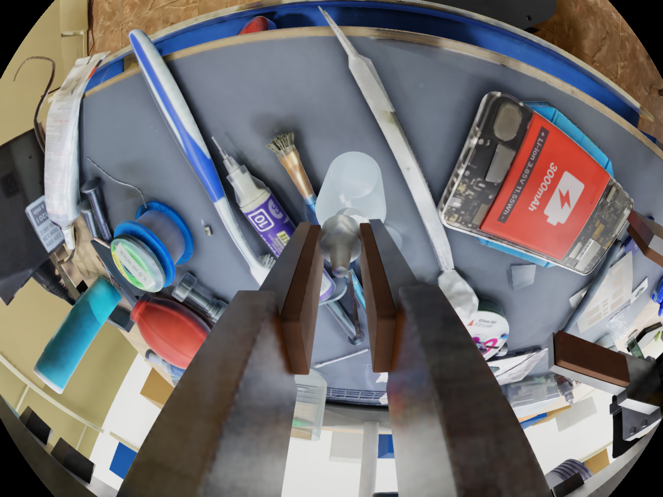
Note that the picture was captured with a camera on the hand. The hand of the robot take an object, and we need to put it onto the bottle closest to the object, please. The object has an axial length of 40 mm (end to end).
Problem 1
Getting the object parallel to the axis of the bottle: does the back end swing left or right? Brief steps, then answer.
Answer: Leading end at [341, 231]
30 mm back along its center line: [338, 300]
If it were straight, that would be at [331, 300]
The difference has a component of 7.7 px right
At about 4.2 px/mm, that's 7.7 / 4.2 = 1.8 mm
Its back end leans asin(1.8 / 30) = 3° that way, so its leading end points left
Answer: left
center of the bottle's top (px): [355, 227]
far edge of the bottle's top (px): [353, 239]
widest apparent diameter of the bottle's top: 28 px
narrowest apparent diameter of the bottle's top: 24 px
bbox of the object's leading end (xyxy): [321, 214, 360, 247]
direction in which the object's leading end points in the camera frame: [0.05, -0.59, 0.80]
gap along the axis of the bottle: 3.3 mm
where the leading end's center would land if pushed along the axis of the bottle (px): [341, 226]
